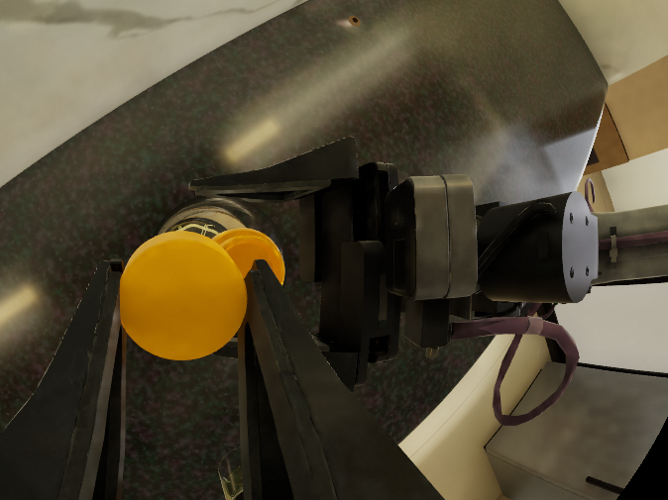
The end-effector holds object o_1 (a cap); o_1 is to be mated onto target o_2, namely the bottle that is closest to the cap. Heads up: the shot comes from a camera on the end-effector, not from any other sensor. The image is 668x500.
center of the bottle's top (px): [249, 272]
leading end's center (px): [180, 288]
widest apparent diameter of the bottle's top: 75 px
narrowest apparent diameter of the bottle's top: 71 px
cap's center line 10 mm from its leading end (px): [182, 300]
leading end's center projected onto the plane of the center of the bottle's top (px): [177, 280]
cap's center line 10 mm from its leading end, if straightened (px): [182, 292]
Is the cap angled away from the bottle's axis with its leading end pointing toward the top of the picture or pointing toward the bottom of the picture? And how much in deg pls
up, 11°
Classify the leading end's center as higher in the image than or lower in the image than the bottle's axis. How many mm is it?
lower, 2.2 mm
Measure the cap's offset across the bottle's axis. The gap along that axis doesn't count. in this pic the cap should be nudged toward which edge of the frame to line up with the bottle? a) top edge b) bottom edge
a
